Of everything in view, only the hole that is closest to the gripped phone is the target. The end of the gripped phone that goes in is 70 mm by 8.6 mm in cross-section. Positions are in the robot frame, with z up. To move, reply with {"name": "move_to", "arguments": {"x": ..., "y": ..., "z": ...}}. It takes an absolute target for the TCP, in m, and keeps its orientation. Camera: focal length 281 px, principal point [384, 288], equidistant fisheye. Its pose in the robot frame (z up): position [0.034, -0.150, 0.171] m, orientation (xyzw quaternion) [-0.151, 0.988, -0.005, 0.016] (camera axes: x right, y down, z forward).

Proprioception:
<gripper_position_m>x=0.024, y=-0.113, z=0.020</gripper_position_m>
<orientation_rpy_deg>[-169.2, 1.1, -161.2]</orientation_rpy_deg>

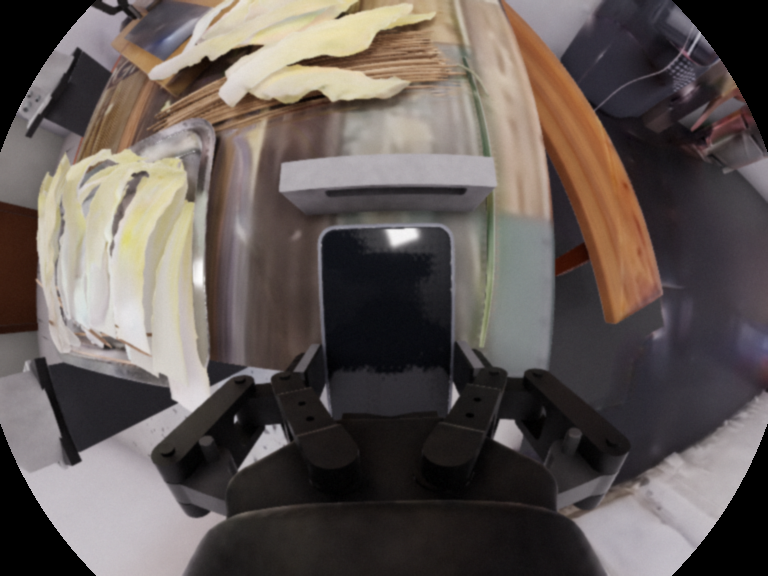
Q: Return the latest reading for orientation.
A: [-169.2, 1.1, -161.2]
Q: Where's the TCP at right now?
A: x=0.024, y=-0.113, z=0.020
